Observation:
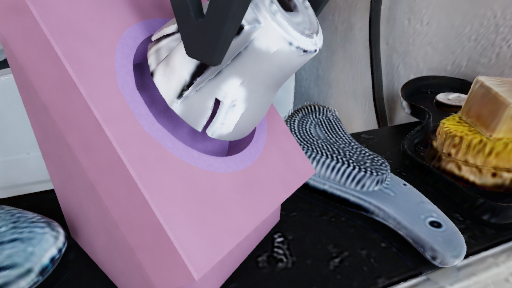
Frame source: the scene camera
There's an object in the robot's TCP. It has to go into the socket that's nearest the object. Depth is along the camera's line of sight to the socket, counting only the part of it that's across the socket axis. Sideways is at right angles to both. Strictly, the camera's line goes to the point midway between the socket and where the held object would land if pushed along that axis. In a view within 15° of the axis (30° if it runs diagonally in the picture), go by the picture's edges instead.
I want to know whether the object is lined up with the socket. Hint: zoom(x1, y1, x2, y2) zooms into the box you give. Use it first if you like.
zoom(90, 0, 330, 240)
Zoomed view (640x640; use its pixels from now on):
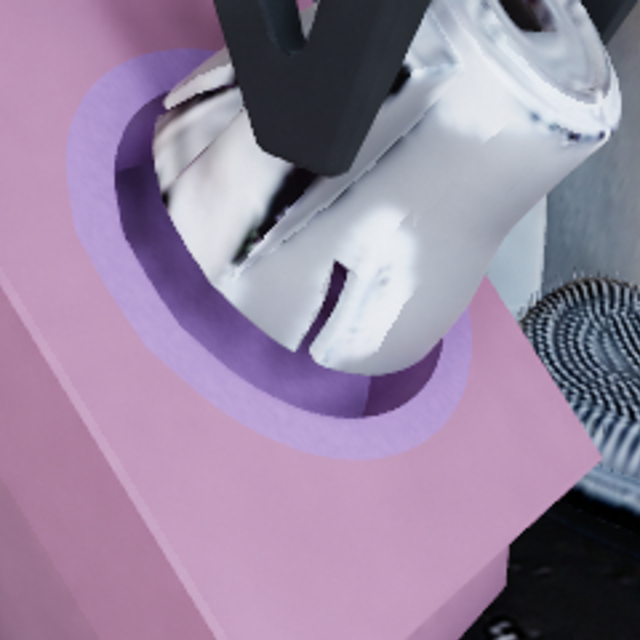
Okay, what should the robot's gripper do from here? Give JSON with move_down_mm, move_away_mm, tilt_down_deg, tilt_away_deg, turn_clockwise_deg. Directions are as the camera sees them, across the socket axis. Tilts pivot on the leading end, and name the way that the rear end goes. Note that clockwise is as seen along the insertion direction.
{"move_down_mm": 1.3, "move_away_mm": -6.5, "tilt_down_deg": -1, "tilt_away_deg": -1, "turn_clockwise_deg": 0}
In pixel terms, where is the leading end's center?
[317, 217]
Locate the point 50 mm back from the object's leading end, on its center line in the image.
[507, 37]
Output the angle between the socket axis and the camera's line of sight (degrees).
49°
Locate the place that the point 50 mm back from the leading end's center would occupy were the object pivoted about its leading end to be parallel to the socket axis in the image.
[501, 33]
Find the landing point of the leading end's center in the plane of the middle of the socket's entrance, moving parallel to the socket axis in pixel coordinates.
[313, 221]
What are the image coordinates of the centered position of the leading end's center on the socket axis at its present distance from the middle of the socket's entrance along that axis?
[306, 238]
